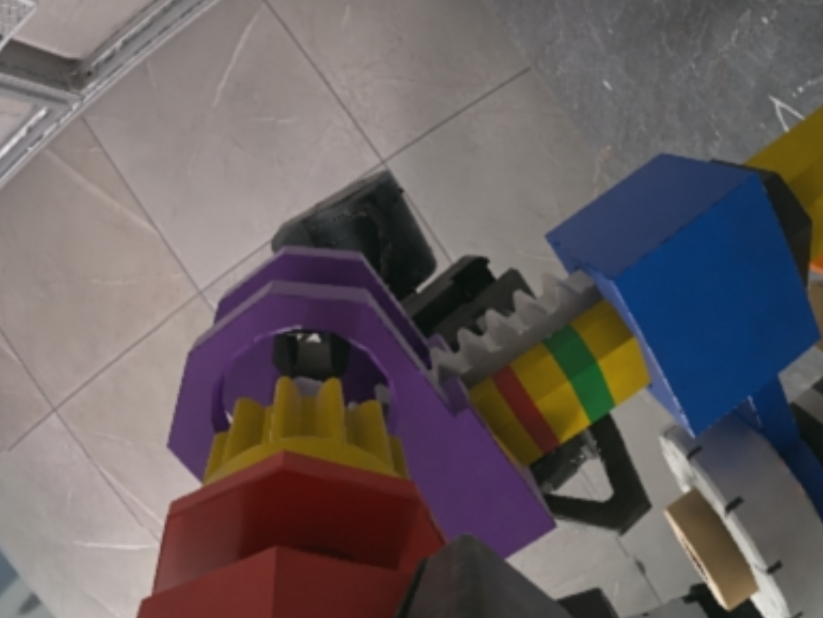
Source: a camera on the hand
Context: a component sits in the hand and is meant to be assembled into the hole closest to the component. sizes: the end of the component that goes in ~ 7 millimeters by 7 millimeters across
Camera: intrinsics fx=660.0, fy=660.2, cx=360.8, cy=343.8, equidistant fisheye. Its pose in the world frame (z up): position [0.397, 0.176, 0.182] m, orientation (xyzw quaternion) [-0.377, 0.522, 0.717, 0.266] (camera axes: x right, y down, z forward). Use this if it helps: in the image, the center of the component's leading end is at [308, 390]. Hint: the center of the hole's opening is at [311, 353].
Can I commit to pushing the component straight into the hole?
No. Twist the component 23° counterclockwise, as seen from its back end. Then guide it straight in.
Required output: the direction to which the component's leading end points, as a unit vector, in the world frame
[0.08, 1.00, 0.01]
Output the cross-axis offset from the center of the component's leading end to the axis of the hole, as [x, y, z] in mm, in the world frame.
[0.5, 0.0, 0.0]
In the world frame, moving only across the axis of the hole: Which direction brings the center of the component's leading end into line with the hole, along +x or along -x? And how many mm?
+x, 1 mm
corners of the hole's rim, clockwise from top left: [289, 336], [328, 332], [332, 369], [294, 373]
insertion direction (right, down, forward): [-0.03, -0.34, 0.94]
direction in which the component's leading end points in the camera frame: [-0.06, -0.37, 0.93]
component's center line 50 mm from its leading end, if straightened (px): [290, 581]
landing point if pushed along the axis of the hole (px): [312, 355]
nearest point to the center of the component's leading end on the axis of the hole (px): [307, 388]
